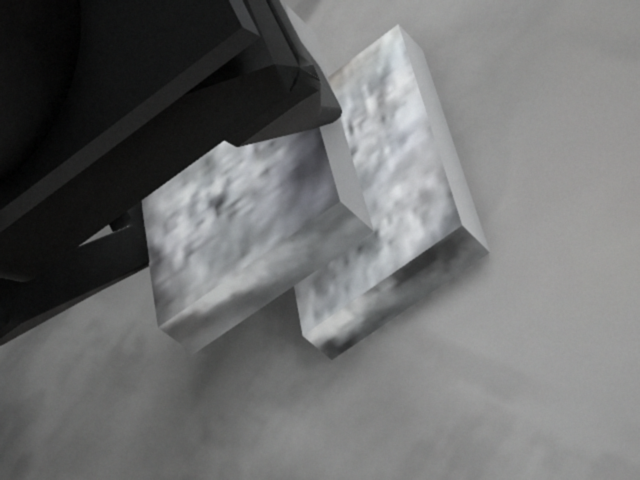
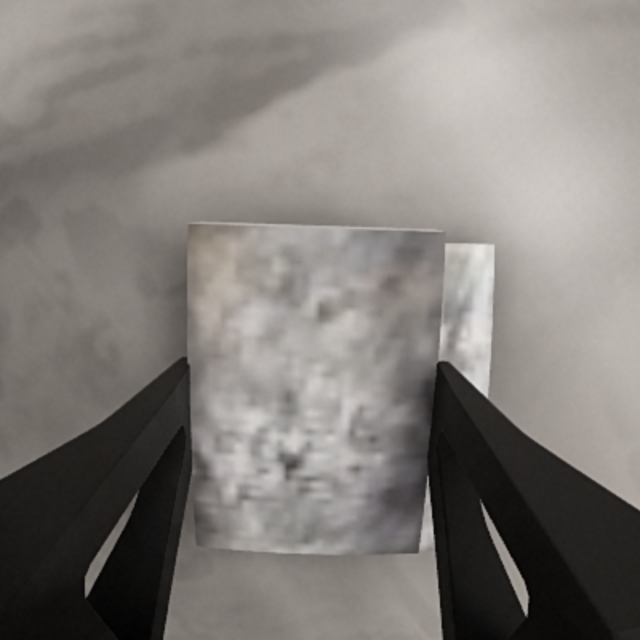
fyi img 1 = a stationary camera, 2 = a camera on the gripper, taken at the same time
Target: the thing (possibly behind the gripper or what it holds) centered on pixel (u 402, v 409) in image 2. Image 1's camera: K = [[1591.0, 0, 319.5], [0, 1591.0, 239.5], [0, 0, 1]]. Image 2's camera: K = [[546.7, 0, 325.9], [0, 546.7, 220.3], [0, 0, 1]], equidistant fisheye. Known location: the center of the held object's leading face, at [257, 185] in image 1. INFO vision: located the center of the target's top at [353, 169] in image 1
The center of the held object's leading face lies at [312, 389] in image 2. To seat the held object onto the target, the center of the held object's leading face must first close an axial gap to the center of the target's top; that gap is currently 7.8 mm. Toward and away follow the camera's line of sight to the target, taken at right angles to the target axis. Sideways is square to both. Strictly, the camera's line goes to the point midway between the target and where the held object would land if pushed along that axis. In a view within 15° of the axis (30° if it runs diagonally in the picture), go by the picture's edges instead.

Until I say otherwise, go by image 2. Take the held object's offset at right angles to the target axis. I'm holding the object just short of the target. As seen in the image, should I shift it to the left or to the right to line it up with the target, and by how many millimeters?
To the right, 19.4 mm
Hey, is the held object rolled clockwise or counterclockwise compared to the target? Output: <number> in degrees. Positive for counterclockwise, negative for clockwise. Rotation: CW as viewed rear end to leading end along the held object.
0
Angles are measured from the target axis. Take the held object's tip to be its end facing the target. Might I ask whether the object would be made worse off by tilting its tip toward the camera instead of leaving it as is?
Yes
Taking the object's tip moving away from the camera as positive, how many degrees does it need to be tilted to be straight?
5°
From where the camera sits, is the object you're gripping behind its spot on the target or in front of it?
In front
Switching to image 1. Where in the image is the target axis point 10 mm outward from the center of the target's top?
[326, 143]
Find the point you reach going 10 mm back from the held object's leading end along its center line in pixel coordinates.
[230, 162]
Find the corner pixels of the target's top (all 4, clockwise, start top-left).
[264, 124], [399, 22], [463, 224], [301, 337]
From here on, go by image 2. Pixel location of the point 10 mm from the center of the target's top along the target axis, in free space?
[408, 421]
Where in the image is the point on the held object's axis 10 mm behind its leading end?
[311, 405]
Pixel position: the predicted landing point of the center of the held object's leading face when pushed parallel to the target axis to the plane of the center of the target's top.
[313, 381]
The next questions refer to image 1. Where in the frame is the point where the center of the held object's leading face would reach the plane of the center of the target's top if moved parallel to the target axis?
[278, 204]
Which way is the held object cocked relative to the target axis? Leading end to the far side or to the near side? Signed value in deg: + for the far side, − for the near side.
5
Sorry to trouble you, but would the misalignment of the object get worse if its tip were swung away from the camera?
Yes
